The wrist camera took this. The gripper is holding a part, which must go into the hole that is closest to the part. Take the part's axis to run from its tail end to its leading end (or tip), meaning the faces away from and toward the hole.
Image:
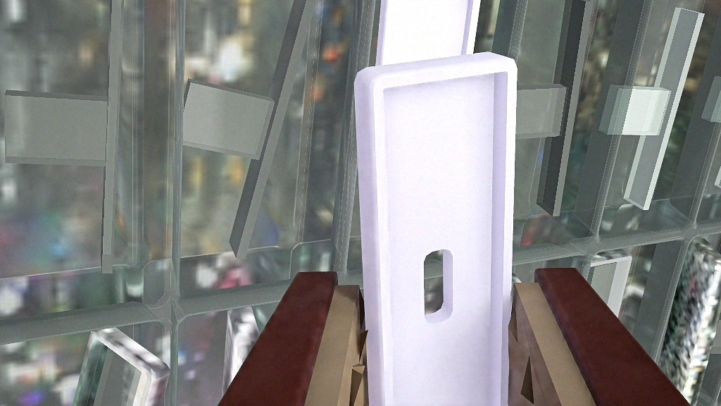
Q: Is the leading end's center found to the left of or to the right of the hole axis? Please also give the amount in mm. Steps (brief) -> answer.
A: Leading end at (429, 279), hole at (270, 137)
Gap along the axis ≈ 36.5 mm
Pushed straight in, it lands at (266, 138)
Its miss has a component of 4.0 px to the left
Scale that way ≈ 8.02 px/mm
Offset = 4.0 / 8.02 = 0.5 mm
Answer: Left, 0.5 mm
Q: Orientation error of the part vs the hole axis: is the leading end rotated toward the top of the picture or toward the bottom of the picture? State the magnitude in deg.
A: Down, 5°
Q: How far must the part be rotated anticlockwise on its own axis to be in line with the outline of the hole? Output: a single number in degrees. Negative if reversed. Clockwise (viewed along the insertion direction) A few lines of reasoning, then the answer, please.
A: Across its leading end, its midline runs from (361, 295) to (492, 264)
Matched to the hole, that would run from (361, 286) to (491, 272)
So it's rolled about 7° anticlockwise
Answer: -7
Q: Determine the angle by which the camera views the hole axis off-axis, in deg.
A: 28°
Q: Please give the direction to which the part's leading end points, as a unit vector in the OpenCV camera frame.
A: [-0.39, -0.31, 0.87]
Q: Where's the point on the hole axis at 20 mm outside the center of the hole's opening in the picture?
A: (345, 200)
